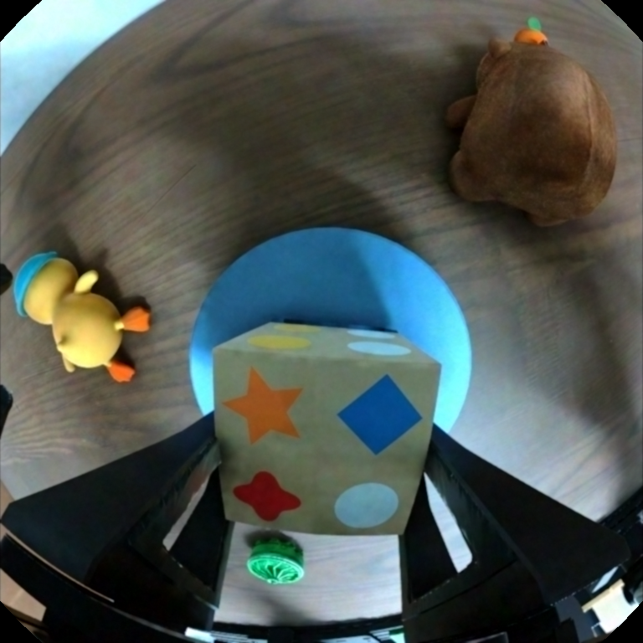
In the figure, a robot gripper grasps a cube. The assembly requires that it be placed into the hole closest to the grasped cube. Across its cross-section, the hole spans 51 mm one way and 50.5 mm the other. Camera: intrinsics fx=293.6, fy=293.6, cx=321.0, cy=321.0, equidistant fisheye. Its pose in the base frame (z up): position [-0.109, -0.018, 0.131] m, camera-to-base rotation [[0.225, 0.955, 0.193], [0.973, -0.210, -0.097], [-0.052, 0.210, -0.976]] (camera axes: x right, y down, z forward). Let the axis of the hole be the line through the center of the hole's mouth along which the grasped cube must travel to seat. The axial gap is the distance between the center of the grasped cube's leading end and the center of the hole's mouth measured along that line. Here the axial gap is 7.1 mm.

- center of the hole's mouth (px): [328, 383]
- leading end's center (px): [328, 390]
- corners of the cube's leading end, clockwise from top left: [269, 321], [398, 332], [380, 448], [264, 437]
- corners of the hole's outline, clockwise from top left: [270, 315], [400, 329], [378, 439], [266, 427]
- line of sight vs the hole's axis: 24°
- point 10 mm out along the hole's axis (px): [327, 394]
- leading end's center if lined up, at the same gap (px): [328, 391]
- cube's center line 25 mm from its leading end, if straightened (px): [325, 424]
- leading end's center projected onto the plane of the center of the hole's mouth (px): [328, 382]

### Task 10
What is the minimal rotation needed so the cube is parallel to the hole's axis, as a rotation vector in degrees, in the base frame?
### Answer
[1, 6, 0]

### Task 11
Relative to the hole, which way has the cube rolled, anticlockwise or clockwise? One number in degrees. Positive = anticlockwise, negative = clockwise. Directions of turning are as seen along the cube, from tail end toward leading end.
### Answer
+1

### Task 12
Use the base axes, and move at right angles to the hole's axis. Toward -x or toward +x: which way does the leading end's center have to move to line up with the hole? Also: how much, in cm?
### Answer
0.06 cm +x

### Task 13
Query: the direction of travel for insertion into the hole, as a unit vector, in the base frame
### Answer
[0.00, 0.00, -1.00]
